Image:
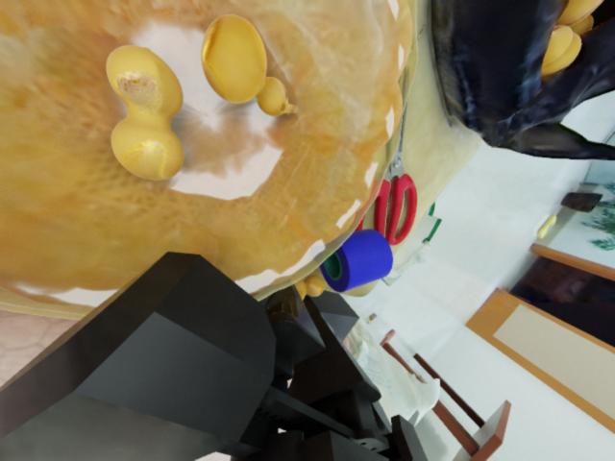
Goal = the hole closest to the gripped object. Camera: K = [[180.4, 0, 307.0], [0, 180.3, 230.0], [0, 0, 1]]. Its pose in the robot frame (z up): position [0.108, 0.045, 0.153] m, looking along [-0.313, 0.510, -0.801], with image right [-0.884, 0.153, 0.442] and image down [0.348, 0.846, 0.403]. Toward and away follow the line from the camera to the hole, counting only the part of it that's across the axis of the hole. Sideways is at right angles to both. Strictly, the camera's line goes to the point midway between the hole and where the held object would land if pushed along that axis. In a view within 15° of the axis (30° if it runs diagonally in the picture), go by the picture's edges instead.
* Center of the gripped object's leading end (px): (325, 283)
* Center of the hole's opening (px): (331, 264)
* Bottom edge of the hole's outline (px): (336, 277)
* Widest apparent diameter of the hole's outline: 28 px
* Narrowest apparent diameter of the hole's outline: 14 px
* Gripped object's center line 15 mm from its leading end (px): (309, 286)
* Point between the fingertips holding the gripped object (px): (296, 290)
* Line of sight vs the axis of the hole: 60 degrees
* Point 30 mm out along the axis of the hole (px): (302, 271)
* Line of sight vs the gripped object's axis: 78 degrees
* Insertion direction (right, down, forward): [0.90, -0.15, 0.42]
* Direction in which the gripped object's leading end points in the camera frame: [0.98, -0.14, 0.15]
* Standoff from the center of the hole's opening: 10.2 mm
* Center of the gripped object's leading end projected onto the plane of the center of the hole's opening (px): (334, 280)

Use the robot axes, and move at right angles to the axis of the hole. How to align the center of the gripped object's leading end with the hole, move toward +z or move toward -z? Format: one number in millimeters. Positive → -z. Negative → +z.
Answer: 7.6

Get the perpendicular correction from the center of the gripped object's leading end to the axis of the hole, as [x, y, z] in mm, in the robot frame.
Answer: [-3.0, -12.7, -7.6]

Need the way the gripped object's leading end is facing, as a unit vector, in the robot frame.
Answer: [-0.96, 0.11, 0.25]

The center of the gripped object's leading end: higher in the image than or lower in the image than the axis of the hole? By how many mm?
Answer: 14.7 mm lower

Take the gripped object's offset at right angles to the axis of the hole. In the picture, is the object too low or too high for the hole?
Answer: It's too low in the picture.

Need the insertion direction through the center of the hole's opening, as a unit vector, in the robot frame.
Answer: [-0.97, 0.23, 0.00]

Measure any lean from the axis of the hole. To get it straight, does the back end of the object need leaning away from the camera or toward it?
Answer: Toward the camera

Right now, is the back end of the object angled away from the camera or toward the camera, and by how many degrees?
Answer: Away from the camera, 15 degrees
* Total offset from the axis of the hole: 15.1 mm
